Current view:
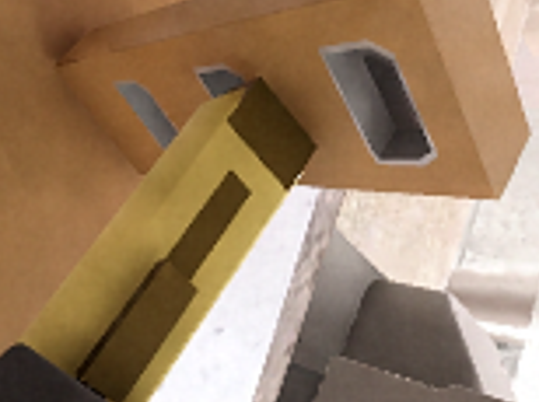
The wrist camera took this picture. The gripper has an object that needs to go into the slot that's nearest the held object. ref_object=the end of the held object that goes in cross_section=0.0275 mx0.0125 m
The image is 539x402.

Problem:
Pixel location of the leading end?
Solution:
(272, 117)
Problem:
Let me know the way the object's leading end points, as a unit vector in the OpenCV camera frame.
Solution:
[0.54, -0.72, 0.43]
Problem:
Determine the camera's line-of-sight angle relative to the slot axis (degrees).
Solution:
57 deg
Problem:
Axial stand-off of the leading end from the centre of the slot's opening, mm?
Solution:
1.2 mm
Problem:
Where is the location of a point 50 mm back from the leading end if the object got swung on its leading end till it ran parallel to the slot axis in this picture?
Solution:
(146, 284)
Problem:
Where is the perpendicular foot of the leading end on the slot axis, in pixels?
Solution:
(242, 119)
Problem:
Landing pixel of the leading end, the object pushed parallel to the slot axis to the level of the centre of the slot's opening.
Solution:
(275, 114)
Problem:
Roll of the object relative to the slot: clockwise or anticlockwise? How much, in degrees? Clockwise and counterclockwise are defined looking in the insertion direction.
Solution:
anticlockwise, 11 deg
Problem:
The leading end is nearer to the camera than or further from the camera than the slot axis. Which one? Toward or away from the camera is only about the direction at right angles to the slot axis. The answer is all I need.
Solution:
nearer
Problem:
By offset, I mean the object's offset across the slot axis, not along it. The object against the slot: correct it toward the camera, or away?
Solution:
away
